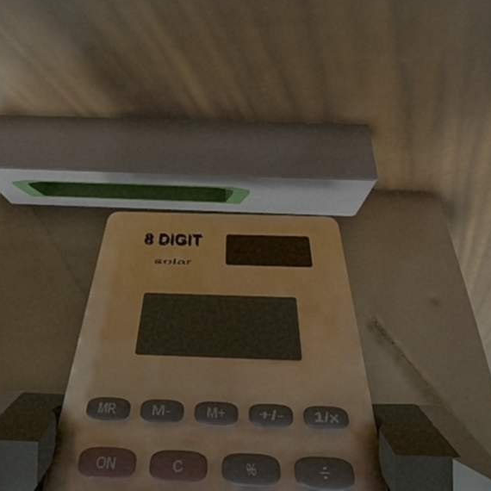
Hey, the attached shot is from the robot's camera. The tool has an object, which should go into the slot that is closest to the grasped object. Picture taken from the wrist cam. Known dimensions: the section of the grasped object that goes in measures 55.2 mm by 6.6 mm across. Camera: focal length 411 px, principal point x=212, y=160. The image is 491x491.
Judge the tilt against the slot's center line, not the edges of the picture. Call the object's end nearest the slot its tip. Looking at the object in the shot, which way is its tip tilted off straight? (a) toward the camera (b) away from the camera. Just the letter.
b
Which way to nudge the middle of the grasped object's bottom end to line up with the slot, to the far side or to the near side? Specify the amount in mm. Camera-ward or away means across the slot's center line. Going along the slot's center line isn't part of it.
Far side, 13.2 mm
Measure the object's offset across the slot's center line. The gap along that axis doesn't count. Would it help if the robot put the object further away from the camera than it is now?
Yes
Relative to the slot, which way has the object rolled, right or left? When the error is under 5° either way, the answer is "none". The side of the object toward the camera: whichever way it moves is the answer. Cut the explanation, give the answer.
none
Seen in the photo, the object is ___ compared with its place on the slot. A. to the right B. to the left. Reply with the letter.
A
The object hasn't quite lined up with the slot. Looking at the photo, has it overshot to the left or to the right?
It has overshot to the right.
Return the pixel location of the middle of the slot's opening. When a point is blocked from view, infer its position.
x=131, y=191
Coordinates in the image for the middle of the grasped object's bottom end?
x=221, y=217
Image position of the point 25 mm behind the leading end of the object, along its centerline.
x=219, y=320
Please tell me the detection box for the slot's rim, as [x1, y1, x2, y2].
[31, 181, 233, 201]
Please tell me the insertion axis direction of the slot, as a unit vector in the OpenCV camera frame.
[0.05, -0.84, 0.53]
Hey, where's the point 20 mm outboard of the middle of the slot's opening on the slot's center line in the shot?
x=118, y=261
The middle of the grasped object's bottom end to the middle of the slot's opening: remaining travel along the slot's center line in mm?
11.0 mm
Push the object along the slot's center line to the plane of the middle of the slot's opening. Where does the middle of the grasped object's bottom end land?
x=223, y=178
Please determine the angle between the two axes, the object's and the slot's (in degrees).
8.3°
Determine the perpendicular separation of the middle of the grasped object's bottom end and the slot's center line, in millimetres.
27.7 mm
